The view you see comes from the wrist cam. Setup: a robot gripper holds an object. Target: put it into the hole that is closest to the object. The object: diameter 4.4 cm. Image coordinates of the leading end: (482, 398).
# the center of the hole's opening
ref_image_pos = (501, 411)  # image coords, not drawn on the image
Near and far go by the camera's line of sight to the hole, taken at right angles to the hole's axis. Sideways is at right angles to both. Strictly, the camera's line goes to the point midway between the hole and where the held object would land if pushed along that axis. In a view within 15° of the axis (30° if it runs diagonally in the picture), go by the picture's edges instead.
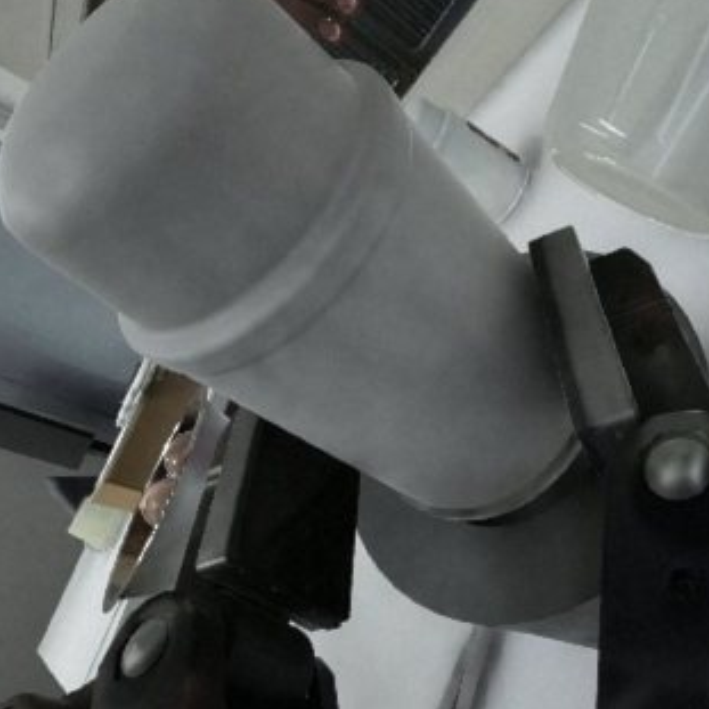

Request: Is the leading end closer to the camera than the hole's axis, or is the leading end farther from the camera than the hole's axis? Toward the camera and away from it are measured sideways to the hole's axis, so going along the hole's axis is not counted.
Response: Closer

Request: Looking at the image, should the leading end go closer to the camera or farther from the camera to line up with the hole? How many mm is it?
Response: Farther, 3.6 mm

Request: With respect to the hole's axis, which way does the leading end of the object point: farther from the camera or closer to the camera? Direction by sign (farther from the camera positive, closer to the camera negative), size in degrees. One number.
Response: +1
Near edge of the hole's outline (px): (582, 480)
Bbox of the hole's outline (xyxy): [406, 313, 612, 526]
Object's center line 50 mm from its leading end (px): (267, 220)
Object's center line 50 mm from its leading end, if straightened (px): (267, 216)
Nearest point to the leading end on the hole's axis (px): (471, 386)
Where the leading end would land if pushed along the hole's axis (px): (511, 422)
